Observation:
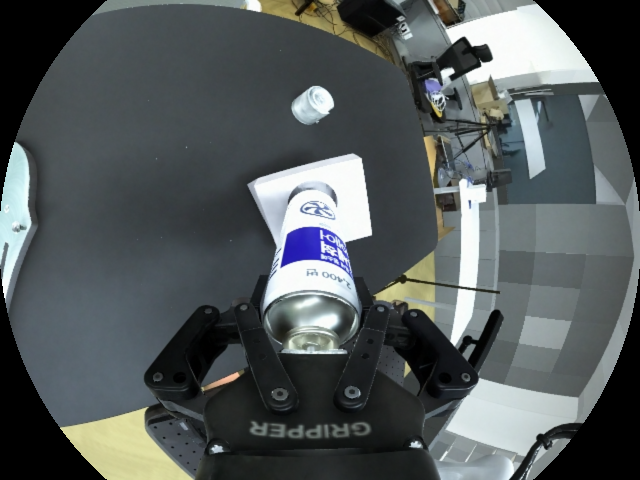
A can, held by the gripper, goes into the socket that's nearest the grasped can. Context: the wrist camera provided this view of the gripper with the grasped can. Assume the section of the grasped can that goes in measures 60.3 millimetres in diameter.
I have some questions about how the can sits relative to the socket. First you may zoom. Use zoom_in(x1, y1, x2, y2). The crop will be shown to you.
zoom_in(200, 160, 430, 390)
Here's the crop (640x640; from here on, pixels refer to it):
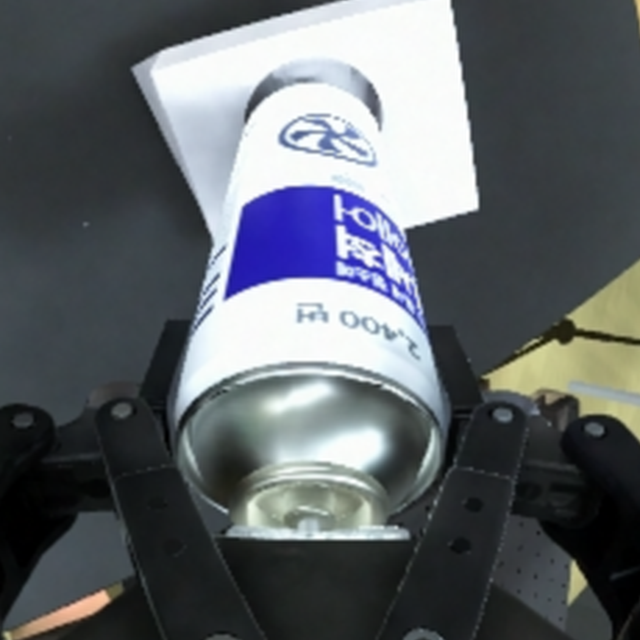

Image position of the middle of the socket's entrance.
[314, 123]

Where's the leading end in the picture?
[311, 145]

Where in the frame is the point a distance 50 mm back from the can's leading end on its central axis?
[311, 199]

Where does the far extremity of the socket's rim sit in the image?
[329, 183]

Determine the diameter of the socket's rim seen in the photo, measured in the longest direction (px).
139 px

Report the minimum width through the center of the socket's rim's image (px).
128 px

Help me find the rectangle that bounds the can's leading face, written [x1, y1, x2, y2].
[245, 82, 378, 203]

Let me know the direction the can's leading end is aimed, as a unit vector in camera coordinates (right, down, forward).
[-0.03, -0.51, 0.86]

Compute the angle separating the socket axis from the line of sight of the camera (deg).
22°

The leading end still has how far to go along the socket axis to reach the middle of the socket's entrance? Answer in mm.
Unclear from this far: roughly 0 to 18 mm. A closer look would help.

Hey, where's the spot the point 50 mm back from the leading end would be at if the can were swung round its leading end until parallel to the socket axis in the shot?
[325, 200]

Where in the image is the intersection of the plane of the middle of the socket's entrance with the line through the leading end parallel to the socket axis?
[310, 141]

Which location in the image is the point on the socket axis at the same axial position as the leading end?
[315, 127]

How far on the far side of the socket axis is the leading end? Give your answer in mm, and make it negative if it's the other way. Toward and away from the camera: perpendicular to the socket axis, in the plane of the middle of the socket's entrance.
7.8

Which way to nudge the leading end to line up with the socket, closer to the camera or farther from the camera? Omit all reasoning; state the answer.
Closer

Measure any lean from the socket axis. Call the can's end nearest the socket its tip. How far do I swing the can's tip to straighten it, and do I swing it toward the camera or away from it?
2°, toward the camera

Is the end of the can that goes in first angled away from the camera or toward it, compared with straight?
away
